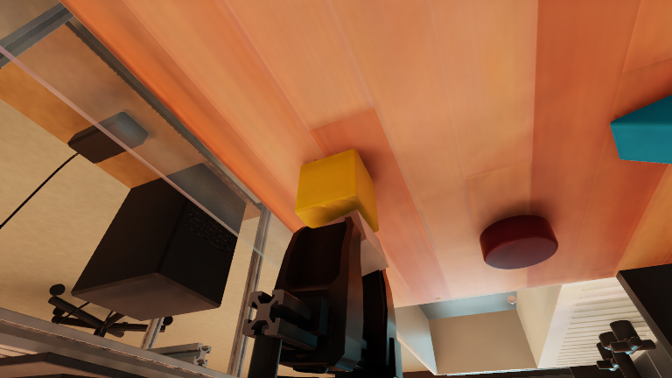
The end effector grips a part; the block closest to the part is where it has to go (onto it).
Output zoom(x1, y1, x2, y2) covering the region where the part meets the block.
zoom(290, 120, 460, 290)
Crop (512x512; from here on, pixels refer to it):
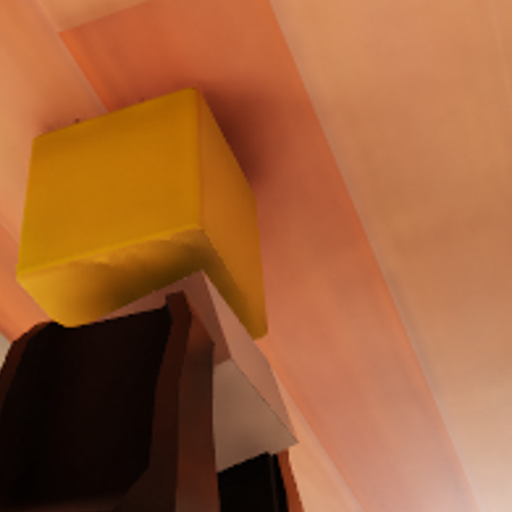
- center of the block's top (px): (145, 310)
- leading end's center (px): (149, 359)
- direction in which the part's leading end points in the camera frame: [-0.22, -0.72, 0.66]
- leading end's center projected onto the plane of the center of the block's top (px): (149, 321)

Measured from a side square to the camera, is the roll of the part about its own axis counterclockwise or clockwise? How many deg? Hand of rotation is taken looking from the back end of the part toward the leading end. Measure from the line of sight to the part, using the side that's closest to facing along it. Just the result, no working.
counterclockwise, 16 degrees

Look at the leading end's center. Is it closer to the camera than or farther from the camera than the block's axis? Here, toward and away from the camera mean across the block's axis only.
farther

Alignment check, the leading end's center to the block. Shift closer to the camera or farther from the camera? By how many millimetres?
closer, 3 mm

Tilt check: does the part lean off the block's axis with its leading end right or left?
left

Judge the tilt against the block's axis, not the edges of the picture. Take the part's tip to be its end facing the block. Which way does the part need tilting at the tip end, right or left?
Right

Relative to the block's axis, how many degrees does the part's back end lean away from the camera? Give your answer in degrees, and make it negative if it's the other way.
-2
